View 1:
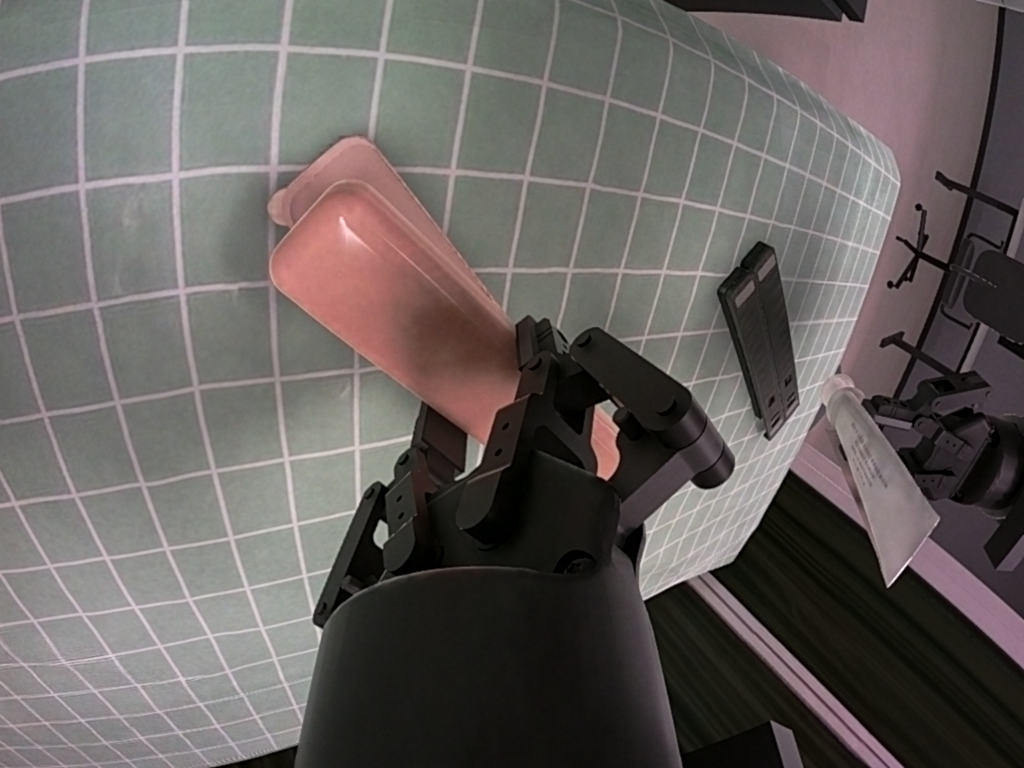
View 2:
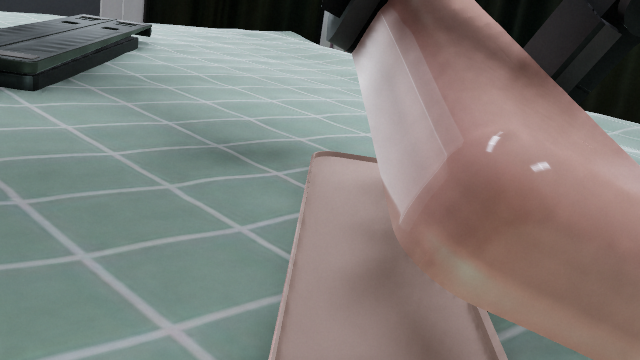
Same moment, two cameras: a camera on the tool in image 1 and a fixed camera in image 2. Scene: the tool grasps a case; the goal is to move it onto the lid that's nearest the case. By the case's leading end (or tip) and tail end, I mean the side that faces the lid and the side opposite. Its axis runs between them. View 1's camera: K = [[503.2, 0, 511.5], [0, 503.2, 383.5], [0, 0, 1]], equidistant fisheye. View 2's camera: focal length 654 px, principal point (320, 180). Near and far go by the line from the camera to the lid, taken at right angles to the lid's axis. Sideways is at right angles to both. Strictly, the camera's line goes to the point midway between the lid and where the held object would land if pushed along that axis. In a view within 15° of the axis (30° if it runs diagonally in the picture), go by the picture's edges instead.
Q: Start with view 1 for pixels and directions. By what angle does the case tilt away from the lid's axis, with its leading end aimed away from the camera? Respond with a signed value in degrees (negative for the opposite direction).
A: 11

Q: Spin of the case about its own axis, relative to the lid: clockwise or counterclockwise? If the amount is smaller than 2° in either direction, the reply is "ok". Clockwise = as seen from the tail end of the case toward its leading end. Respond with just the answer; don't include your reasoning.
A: counterclockwise

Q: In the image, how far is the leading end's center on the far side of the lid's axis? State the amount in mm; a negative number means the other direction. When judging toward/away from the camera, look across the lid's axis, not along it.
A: 2.6

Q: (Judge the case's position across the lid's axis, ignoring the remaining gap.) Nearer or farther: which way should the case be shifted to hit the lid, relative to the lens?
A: Nearer
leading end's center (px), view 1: (488, 367)
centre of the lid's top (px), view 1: (445, 317)
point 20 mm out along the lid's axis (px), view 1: (463, 335)
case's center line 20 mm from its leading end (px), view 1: (492, 398)
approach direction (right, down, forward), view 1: [-0.50, -0.50, 0.71]
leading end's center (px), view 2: (420, 83)
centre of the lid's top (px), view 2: (383, 244)
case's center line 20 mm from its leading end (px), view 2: (465, 17)
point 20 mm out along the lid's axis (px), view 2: (396, 175)
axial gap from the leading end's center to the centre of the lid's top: 44.8 mm
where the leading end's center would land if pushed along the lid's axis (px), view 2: (390, 241)
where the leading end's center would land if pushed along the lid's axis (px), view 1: (445, 323)

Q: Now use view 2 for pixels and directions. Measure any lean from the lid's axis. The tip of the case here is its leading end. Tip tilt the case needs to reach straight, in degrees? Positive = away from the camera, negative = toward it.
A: -7°

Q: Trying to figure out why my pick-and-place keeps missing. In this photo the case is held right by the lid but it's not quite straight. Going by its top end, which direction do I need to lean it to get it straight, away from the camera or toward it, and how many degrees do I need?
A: Away from the camera, 7°
